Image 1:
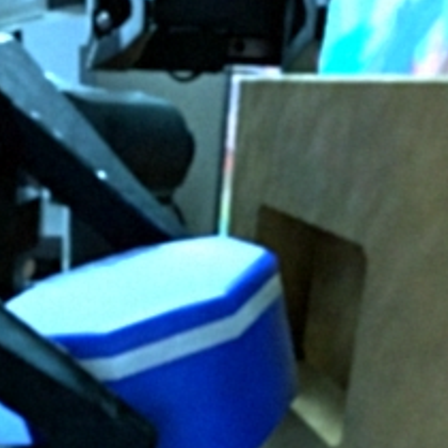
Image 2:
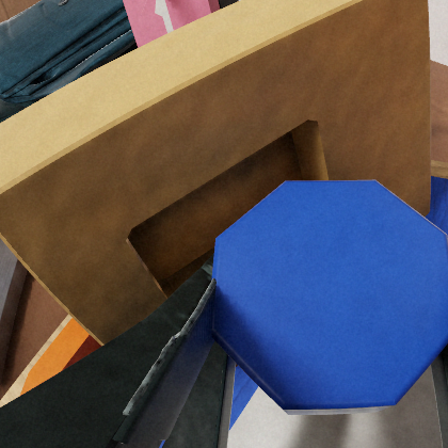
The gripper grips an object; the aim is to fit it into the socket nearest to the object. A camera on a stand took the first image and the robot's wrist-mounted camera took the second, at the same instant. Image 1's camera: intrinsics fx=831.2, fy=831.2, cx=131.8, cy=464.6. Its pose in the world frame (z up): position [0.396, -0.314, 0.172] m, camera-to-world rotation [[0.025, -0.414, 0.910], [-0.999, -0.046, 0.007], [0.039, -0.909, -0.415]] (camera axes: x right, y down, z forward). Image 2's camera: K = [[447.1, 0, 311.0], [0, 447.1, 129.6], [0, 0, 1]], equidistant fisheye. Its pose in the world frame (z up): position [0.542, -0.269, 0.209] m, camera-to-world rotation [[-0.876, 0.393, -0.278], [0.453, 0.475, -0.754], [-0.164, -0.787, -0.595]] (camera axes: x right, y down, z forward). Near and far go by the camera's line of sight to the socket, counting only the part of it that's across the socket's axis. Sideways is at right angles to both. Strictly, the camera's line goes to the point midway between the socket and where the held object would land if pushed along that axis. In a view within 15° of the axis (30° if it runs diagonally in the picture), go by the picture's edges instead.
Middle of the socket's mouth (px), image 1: (293, 313)
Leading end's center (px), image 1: (265, 315)
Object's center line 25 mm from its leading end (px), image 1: (127, 363)
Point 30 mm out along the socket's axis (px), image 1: (119, 314)
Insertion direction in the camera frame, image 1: [0.98, -0.04, 0.18]
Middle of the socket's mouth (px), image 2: (244, 221)
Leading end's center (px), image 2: (257, 234)
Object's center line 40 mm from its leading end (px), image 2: (400, 361)
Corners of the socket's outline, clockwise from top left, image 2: (121, 234), (316, 114), (334, 208), (180, 316)
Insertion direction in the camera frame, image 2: [-0.62, -0.38, 0.68]
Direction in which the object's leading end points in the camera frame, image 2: [-0.72, -0.55, 0.43]
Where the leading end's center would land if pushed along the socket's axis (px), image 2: (244, 222)
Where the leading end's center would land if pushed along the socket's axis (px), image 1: (293, 315)
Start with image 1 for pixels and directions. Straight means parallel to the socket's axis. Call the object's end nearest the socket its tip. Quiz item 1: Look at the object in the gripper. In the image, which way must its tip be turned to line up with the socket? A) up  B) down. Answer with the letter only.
B
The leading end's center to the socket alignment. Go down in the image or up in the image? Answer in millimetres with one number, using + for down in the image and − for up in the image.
0
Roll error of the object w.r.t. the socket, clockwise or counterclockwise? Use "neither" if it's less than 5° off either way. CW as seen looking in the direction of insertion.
neither
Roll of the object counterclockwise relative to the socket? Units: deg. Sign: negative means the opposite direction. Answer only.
2
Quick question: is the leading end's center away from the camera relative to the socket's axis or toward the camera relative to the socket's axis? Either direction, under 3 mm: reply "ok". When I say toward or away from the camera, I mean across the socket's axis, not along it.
ok
